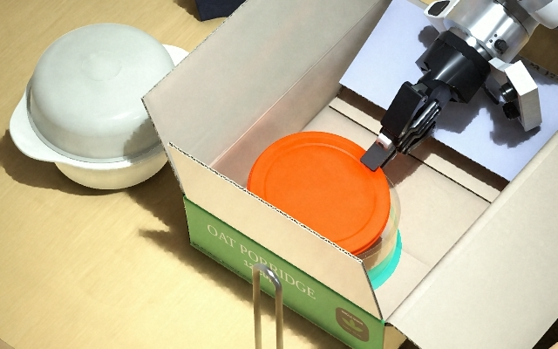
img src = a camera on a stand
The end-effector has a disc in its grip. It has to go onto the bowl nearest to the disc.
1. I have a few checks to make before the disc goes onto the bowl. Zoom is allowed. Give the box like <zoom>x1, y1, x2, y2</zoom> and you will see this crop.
<zoom>160, 0, 480, 320</zoom>
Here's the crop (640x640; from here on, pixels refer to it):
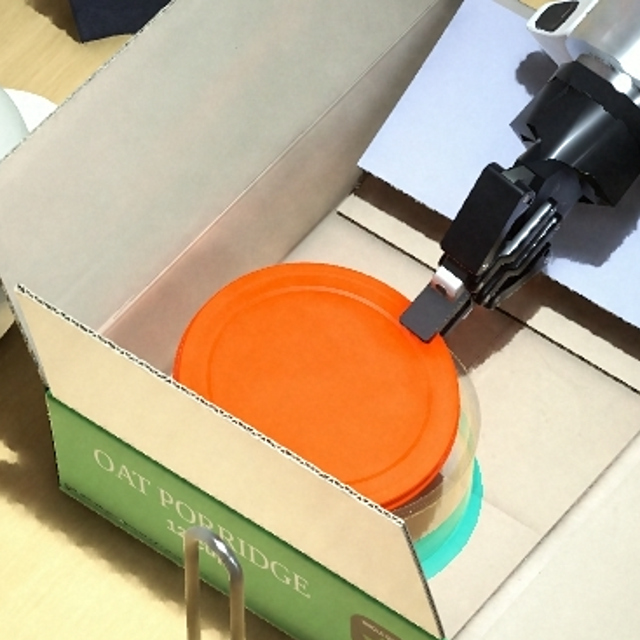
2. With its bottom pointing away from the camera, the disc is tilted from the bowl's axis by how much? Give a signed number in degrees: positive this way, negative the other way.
7.3
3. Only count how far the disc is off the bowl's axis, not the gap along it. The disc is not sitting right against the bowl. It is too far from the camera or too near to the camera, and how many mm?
Too near to the camera, by 6 mm.
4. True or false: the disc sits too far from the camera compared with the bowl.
False
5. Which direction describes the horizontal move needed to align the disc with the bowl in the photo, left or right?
Right
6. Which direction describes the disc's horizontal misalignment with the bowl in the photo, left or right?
Left
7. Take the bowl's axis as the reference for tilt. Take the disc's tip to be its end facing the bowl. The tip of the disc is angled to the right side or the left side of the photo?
It is angled to the left side.
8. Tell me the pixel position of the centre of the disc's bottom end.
[316, 392]
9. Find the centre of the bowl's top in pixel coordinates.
[346, 414]
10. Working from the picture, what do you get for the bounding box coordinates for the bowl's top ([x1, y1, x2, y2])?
[213, 309, 480, 524]
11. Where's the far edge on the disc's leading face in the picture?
[320, 268]
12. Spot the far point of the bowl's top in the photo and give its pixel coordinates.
[346, 308]
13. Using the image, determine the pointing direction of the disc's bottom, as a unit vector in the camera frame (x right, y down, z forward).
[-0.16, 0.49, 0.86]
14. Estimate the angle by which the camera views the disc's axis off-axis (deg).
30.9
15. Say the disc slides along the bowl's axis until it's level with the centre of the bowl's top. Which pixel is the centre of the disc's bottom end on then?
[316, 423]
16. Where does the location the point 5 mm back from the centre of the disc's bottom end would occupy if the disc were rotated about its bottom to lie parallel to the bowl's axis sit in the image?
[316, 387]
